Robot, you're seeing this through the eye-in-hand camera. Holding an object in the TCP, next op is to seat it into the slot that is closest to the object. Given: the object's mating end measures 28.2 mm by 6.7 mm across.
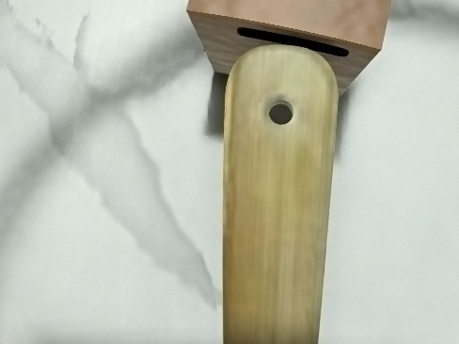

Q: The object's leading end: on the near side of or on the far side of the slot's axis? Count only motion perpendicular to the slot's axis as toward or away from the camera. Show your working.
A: Leading end at (285,46), slot at (293,41)
Gap along the axis ≈ 2.9 mm
Pushed straight in, it lands at (287,36)
Its miss has a component of 4.1 px to the near side
Scale that way ≈ 1.13 px/mm
Offset = 4.1 / 1.13 = 3.6 mm
So: Near side
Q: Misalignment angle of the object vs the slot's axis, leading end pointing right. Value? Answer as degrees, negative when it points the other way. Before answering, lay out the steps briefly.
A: Leading end at (285,46)
50 mm back along its center line: (273,239)
If it were straight, that would be at (244,236)
The difference has a component of 28.9 px right
At about 3.93 px/mm, that's 28.9 / 3.93 = 7.4 mm
Its back end leans asin(7.4 / 50) = 9° that way, so its leading end points left
So: -9
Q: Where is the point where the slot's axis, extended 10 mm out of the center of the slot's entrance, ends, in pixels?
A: (284,76)
